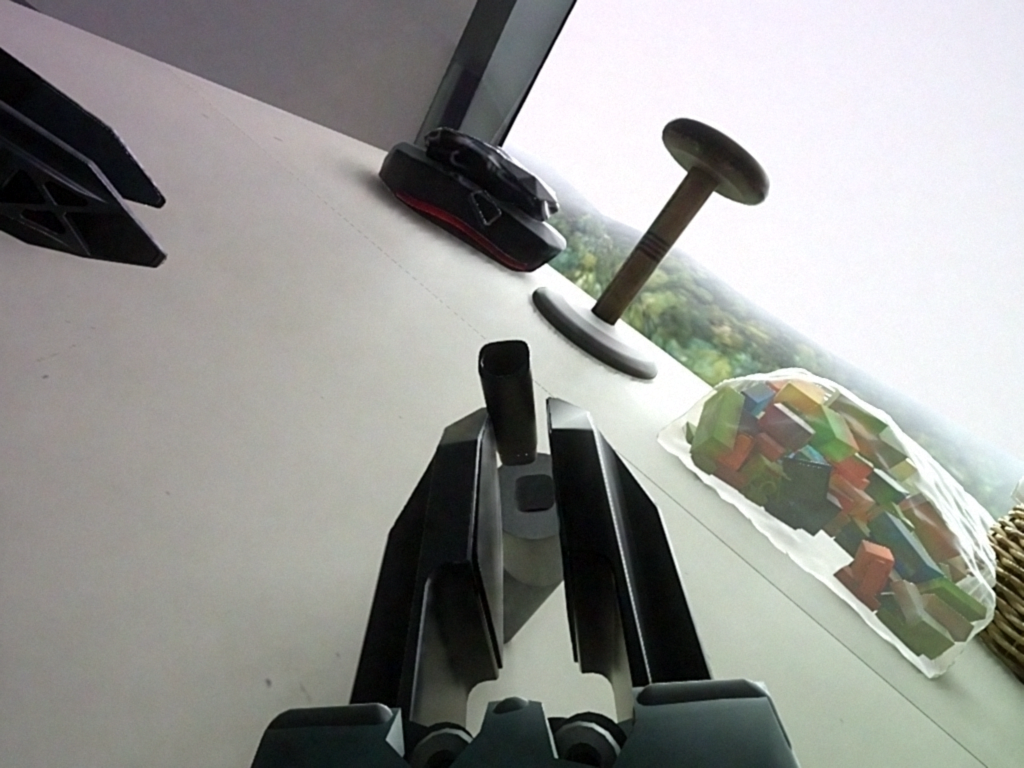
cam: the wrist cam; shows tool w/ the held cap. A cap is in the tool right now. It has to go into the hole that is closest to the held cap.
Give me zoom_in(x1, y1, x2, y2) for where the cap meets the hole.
zoom_in(420, 340, 660, 580)
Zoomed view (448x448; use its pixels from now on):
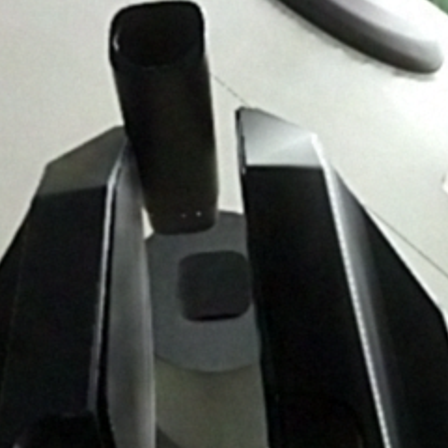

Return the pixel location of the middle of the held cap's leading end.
[183, 205]

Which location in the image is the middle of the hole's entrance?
[213, 285]

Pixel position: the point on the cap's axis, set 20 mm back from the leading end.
[169, 111]

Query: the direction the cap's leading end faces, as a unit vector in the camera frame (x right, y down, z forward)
[0.09, 0.65, 0.75]

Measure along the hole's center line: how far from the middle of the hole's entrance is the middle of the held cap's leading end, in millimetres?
17.2 mm

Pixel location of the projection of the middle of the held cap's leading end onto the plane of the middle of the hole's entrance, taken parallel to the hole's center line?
[191, 271]

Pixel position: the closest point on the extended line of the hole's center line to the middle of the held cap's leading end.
[206, 219]

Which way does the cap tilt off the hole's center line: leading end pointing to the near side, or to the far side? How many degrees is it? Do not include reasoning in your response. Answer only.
Far side, 1.0°

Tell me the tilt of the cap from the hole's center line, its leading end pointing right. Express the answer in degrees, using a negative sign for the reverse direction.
0.7

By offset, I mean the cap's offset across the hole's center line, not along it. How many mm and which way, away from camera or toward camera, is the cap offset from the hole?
2.7 mm away from the camera.
